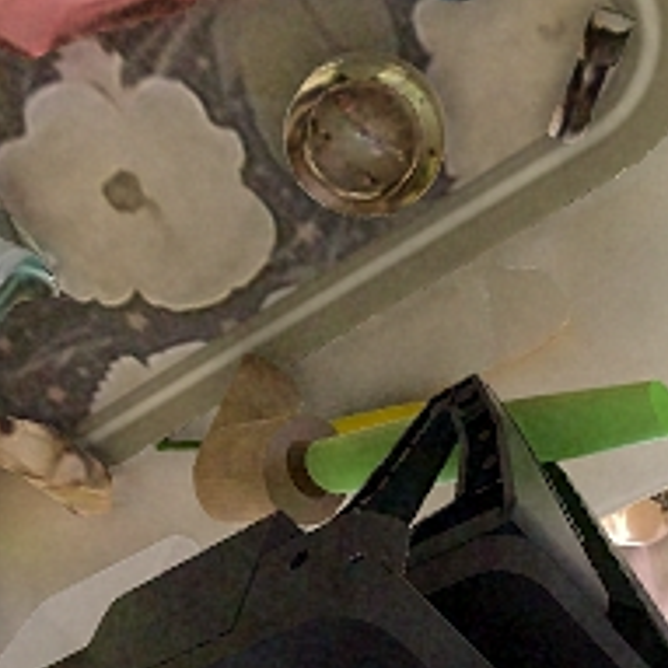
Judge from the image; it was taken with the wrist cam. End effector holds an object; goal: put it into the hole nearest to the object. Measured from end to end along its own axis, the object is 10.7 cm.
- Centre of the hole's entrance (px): (308, 469)
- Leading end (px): (320, 468)
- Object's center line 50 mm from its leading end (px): (445, 446)
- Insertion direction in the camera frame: [-0.64, 0.20, 0.75]
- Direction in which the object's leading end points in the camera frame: [-0.59, 0.26, 0.76]
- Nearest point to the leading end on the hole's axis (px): (319, 468)
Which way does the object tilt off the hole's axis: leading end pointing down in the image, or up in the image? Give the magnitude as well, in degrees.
Down, 3 degrees
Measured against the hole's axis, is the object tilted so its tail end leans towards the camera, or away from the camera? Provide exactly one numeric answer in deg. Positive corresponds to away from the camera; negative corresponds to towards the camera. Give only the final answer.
-3
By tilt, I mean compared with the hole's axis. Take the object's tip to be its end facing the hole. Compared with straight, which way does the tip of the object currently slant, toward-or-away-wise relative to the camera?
Away from the camera
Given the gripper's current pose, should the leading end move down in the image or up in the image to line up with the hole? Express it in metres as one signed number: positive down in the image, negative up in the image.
0.0000
